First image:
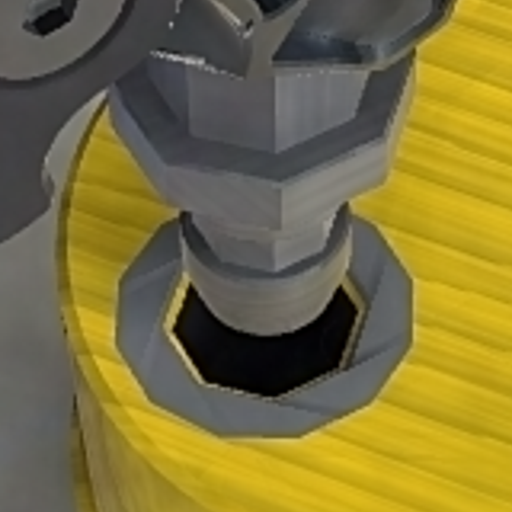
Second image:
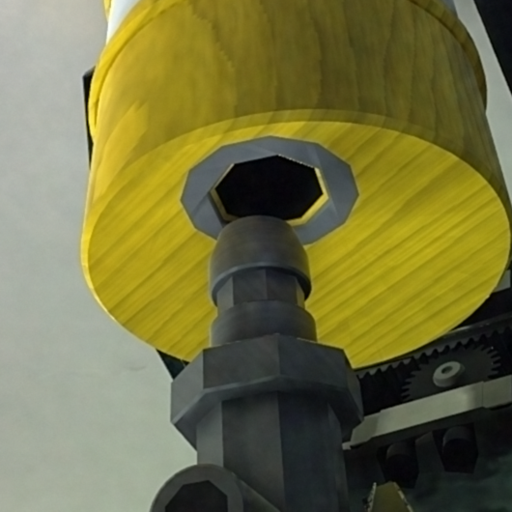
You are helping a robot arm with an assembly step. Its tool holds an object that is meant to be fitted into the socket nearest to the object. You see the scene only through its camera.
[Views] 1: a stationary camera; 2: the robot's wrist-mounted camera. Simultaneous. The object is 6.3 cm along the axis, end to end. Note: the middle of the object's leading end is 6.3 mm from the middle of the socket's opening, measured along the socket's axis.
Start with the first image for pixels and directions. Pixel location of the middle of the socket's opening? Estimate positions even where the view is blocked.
[264, 313]
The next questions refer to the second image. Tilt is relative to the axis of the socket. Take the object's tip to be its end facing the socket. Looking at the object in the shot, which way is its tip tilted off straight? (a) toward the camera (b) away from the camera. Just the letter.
a
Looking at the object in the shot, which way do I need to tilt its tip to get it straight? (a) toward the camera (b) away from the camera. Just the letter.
b
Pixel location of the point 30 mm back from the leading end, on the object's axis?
[272, 480]
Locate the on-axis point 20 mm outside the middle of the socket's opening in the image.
[277, 333]
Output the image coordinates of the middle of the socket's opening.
[269, 197]
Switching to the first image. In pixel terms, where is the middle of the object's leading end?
[266, 283]
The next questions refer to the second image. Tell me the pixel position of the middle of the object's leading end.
[257, 237]
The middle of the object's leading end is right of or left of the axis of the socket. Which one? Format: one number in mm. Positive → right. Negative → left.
-2
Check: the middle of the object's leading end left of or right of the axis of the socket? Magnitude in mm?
left, 2 mm
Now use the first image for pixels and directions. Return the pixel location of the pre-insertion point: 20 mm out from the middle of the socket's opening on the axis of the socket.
[250, 145]
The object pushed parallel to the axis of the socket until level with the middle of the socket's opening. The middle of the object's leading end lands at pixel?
[270, 332]
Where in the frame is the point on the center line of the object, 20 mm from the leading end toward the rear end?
[263, 103]
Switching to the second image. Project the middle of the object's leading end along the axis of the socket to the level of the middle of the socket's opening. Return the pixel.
[255, 198]
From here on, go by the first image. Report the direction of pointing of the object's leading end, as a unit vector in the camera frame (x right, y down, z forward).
[0.01, 0.51, 0.86]
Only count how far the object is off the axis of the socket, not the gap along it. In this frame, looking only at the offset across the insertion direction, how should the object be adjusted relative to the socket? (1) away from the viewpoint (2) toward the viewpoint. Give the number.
1
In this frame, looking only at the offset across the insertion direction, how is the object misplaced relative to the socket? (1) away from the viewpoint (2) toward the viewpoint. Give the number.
2
